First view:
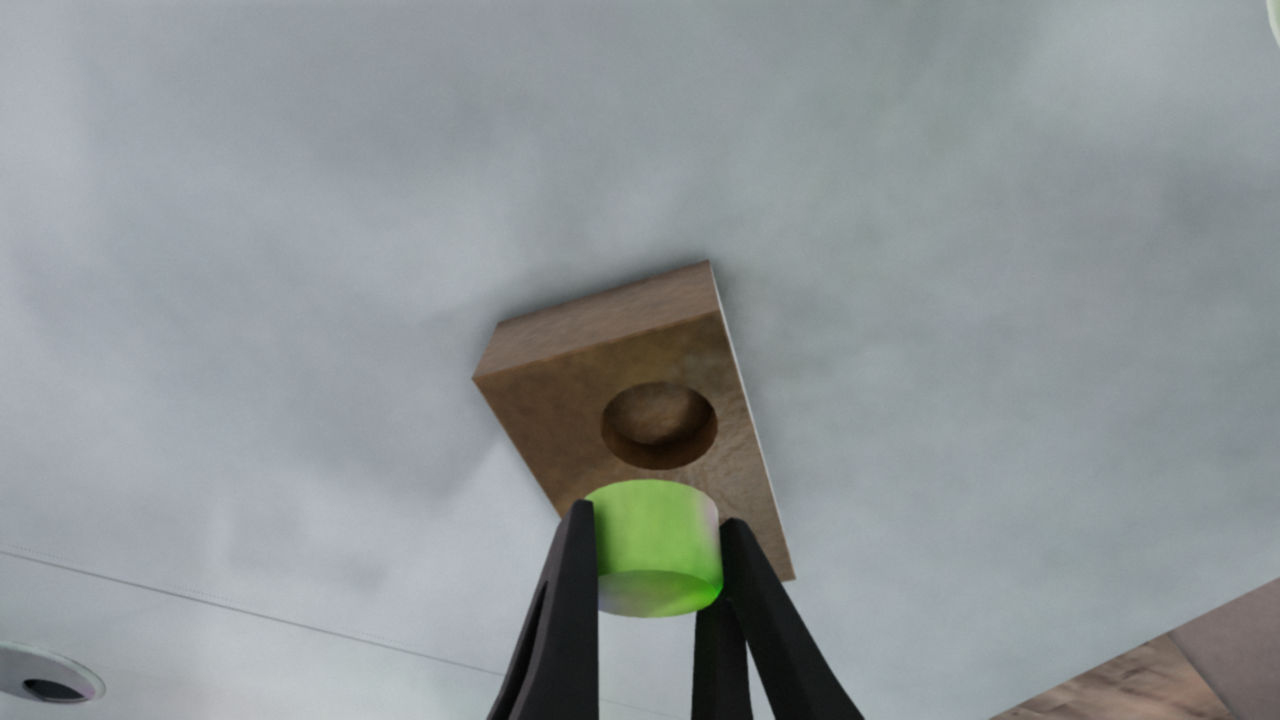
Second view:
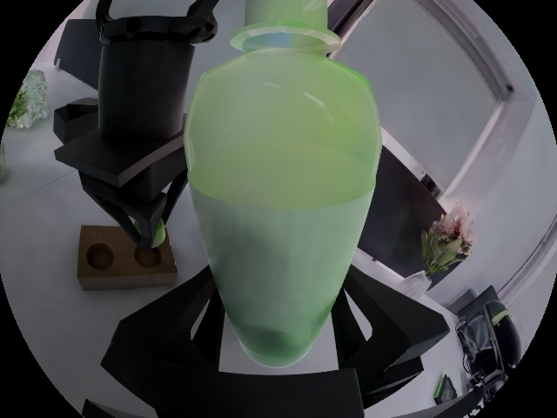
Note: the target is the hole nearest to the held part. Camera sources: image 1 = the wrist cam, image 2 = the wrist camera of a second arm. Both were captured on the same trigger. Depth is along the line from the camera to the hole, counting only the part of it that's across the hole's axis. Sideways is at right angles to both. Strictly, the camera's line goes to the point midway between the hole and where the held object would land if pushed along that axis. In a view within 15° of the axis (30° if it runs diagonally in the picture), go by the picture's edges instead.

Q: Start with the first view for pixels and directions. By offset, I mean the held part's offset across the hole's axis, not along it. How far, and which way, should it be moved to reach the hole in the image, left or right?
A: 3 mm right
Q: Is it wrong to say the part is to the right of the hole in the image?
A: Yes
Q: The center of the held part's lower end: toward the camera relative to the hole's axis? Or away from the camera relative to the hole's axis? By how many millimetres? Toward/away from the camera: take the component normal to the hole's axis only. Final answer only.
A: 0 mm
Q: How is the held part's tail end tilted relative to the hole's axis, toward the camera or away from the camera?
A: Away
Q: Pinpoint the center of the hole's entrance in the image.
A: [658, 428]
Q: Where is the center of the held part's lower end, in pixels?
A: [647, 515]
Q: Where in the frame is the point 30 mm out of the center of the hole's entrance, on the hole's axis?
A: [660, 522]
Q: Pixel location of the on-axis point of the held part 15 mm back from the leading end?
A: [647, 585]
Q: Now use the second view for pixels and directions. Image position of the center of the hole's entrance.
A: [147, 254]
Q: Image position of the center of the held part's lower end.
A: [150, 235]
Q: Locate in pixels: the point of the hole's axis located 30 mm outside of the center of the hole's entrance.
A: [149, 236]
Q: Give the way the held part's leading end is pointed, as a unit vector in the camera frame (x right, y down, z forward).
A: [-0.33, 0.75, 0.57]
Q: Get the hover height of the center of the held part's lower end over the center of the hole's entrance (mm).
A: 28 mm
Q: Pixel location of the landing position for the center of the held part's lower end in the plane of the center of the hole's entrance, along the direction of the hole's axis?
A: [148, 252]
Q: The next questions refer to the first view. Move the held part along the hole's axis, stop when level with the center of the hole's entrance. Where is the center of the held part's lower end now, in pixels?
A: [648, 428]
